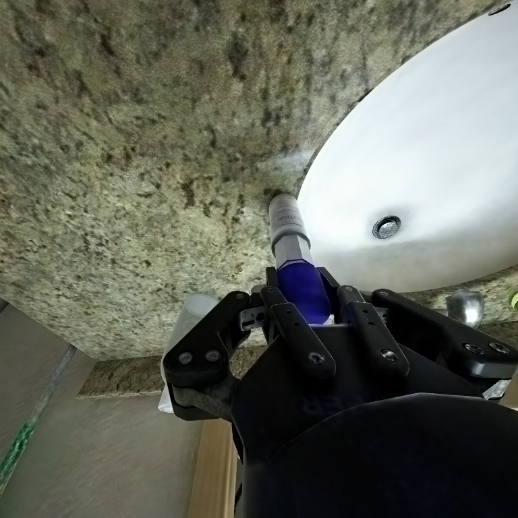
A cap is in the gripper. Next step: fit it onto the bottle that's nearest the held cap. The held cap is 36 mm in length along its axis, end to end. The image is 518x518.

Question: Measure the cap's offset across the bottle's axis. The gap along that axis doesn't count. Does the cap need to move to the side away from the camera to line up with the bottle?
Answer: No
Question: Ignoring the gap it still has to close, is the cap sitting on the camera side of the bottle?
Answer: No
